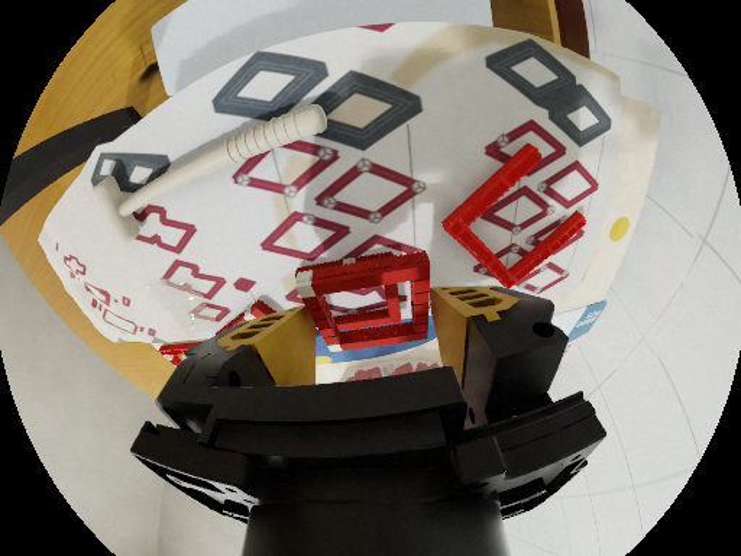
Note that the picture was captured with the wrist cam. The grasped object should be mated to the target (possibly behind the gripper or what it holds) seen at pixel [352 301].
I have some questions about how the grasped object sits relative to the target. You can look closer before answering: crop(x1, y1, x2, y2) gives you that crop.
crop(260, 170, 490, 400)
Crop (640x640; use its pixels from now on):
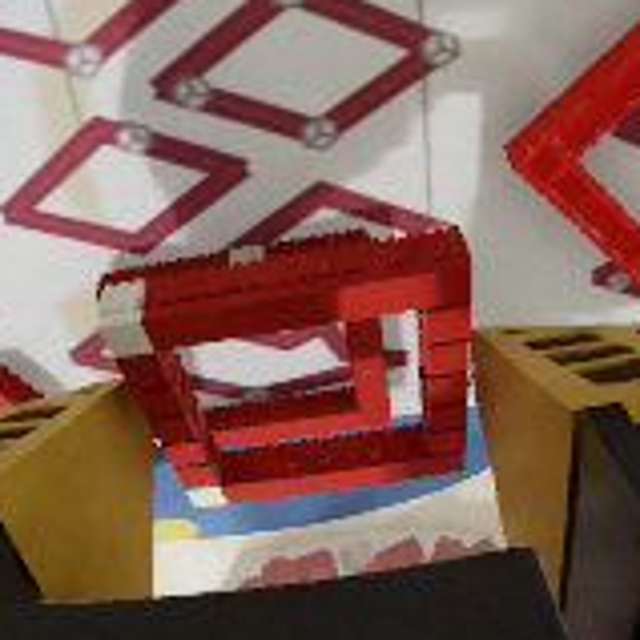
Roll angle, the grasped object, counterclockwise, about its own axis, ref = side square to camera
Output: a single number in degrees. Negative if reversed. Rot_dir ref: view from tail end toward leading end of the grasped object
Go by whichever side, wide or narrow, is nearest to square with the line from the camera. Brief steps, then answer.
Across its leading end, its midline runs from (152, 394) to (462, 353)
Square to the camera, that would run from (148, 384) to (461, 364)
So it's rolled about 6° counterclockwise
Final answer: 6
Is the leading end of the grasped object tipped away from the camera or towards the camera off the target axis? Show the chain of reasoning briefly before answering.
Leading end at (305, 375)
10 mm back along its center line: (308, 421)
If it were straight, that would be at (308, 419)
The difference has a component of 2.2 px away from the camera
At about 3.72 px/mm, that's 2.2 / 3.72 = 0.6 mm
Its tail end leans asin(0.6 / 10) = 3° that way, so its leading end points towards the camera
Final answer: towards
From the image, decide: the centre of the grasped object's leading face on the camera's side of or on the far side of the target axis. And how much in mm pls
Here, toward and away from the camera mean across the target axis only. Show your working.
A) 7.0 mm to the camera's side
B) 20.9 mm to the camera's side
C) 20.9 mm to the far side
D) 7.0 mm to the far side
Leading end at (305, 375), target at (256, 368)
Gap along the axis ≈ 21.7 mm
Pushed straight on, it lands at (299, 295)
Its miss has a component of 71.8 px towards the camera
Scale that way ≈ 3.44 px/mm
Offset = 71.8 / 3.44 = 20.9 mm
Final answer: B
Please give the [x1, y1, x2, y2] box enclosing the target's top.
[92, 250, 394, 456]
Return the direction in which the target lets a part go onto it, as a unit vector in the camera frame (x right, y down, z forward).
[-0.05, -0.66, 0.75]
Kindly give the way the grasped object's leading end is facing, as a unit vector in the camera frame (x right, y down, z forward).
[-0.05, -0.71, 0.71]
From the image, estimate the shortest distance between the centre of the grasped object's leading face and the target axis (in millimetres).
22.9 mm
